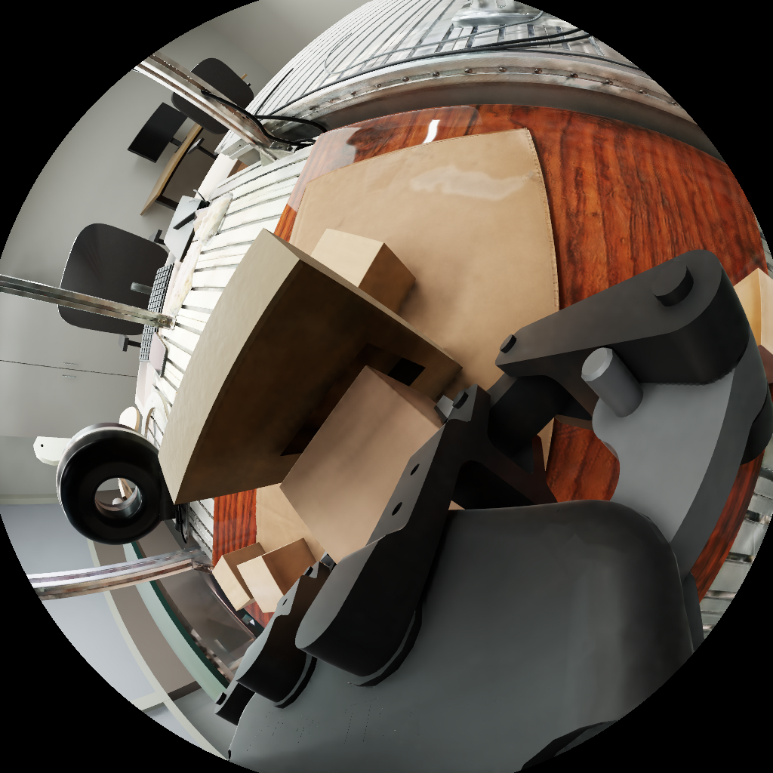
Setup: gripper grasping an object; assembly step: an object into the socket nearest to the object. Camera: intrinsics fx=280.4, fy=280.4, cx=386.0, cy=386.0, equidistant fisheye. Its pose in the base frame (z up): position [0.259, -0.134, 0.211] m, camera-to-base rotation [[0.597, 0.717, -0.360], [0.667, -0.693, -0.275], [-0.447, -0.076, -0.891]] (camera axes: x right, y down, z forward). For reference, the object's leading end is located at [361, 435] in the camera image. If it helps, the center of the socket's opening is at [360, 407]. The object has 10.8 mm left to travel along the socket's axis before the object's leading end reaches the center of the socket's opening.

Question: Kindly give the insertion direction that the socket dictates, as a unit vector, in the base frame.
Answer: [-1.00, -0.06, 0.00]

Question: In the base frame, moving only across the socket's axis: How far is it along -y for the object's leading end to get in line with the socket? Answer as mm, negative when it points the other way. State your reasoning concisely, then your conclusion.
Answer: Move right ≈ 8.1 mm, along [-0.05, 0.90, -0.42]
Move to the far side ≈ 0.7 mm, along [0.02, -0.42, -0.91]
y: 8.1 × 0.9 + 0.7 × -0.42 = 7.0 mm
So: -7.0

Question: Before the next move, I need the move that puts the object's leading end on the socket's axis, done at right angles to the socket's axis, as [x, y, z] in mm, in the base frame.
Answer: [-0.4, 7.0, -4.1]

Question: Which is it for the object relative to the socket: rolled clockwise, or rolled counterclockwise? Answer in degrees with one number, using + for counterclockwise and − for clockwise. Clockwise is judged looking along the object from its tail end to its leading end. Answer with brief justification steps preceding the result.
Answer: Across its leading end, its midline runs from [325, 481] to [402, 382]
Matched to the socket, that would run from [329, 480] to [399, 381]
So it's rolled about 5° clockwise
So: -5

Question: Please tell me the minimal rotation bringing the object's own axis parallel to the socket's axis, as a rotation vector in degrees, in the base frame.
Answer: [0, 4, -6]

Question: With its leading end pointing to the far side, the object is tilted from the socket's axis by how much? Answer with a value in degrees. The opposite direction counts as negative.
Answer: 6

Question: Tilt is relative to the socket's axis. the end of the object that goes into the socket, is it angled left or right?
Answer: left

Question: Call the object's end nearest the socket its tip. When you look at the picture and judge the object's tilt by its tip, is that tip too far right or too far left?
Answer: The tip is too far left.

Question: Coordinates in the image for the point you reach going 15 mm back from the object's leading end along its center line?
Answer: [383, 459]

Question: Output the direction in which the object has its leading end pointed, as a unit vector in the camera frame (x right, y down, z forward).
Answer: [-0.67, -0.58, 0.46]

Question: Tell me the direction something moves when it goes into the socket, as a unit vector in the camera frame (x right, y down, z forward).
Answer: [-0.63, -0.68, 0.37]

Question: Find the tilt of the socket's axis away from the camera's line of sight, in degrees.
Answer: 68°

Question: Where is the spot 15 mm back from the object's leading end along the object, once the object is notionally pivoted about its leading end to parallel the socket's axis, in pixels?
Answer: [382, 461]

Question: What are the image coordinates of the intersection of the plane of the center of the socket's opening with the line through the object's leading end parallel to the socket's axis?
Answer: [346, 417]

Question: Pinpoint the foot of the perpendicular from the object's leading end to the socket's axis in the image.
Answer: [375, 424]
